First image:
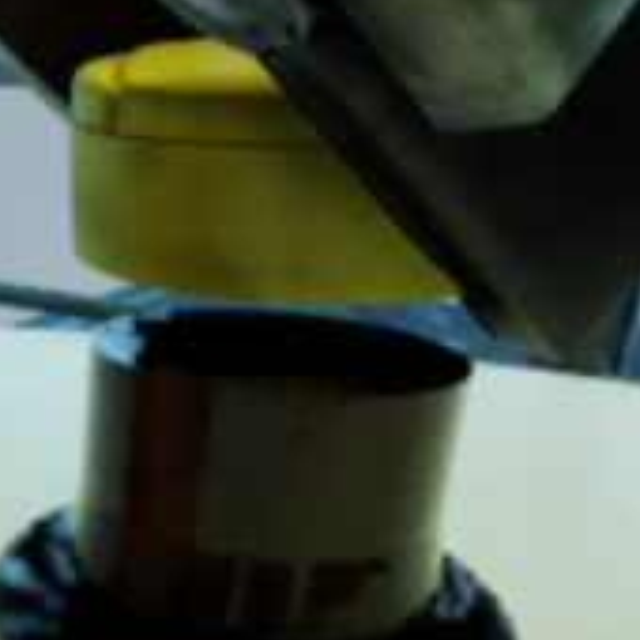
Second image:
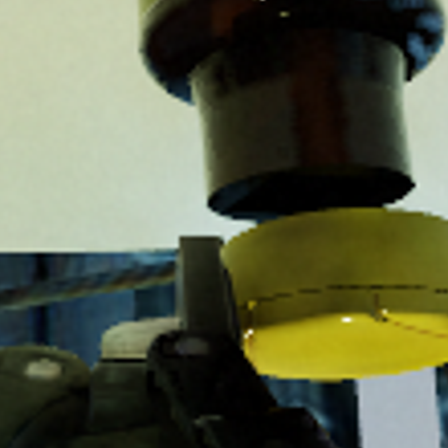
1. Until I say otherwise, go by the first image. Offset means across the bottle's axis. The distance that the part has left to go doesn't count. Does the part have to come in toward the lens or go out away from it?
in
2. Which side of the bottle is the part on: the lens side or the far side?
the far side
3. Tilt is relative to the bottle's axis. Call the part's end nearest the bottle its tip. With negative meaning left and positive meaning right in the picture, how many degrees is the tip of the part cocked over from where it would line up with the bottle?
2°
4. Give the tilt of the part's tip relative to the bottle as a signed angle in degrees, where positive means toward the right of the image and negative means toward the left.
+2°
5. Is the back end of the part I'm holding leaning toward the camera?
Yes.
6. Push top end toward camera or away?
away
